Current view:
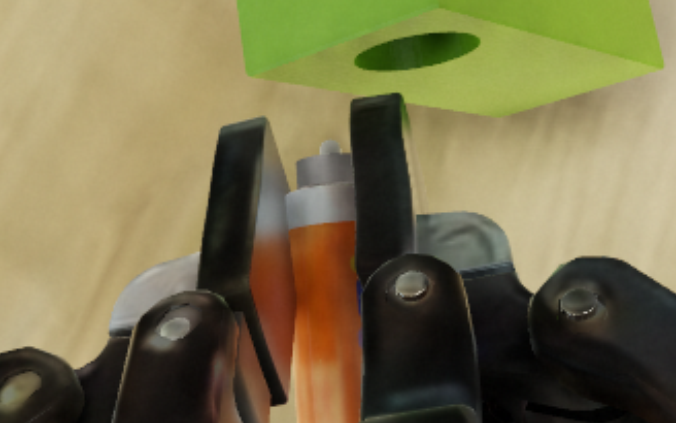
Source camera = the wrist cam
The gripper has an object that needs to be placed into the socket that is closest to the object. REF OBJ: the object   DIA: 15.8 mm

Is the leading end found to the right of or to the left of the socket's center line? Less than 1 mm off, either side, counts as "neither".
left

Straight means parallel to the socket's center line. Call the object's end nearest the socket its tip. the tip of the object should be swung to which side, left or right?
left

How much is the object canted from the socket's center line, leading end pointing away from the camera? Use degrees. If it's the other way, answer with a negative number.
0.0

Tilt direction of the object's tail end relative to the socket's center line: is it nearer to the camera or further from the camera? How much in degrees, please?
0.0°

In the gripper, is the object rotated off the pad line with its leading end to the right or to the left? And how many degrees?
right, 3.7°
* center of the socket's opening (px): [417, 52]
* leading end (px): [329, 139]
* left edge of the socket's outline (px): [353, 62]
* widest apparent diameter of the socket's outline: 128 px
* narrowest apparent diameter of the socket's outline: 33 px
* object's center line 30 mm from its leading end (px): [346, 344]
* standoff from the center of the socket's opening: 11.1 mm
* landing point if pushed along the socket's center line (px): [319, 69]
